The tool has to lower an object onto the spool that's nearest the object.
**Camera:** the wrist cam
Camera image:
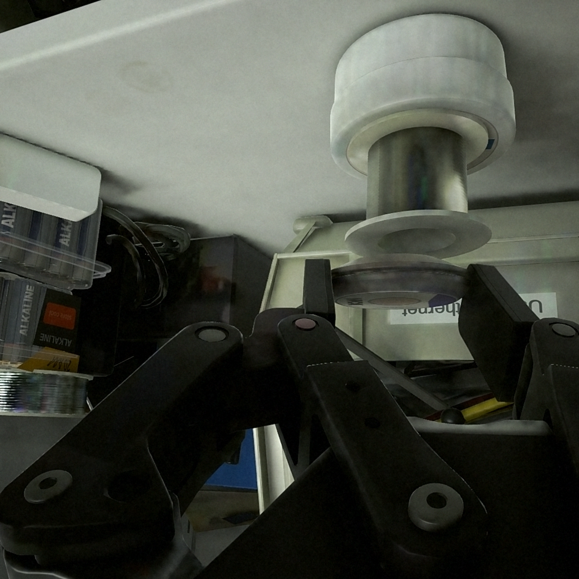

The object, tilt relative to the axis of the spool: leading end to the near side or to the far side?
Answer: Near side

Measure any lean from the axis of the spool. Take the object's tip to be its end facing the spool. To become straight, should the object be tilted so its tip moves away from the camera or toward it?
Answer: It should be tilted so its tip moves away from the camera.

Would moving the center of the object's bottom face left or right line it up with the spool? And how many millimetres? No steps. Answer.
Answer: Right, 6 mm

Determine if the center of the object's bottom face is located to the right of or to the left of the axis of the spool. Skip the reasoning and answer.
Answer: Left

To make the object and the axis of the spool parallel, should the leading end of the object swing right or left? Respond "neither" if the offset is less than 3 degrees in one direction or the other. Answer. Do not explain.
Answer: neither

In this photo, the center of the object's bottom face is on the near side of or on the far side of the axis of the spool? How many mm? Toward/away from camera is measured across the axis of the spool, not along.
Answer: Near side, 3 mm

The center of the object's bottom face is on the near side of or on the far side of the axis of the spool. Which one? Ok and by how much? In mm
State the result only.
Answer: Near side, 3 mm

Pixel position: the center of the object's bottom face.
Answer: (395, 263)

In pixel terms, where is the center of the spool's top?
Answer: (416, 241)

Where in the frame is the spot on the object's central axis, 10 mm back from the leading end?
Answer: (395, 297)

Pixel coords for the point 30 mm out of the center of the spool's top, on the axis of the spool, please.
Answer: (417, 340)

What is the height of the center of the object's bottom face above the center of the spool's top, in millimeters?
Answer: 8 mm

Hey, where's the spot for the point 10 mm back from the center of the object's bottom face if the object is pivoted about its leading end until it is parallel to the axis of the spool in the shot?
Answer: (395, 296)

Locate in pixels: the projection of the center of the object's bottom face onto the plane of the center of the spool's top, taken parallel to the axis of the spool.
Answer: (395, 239)
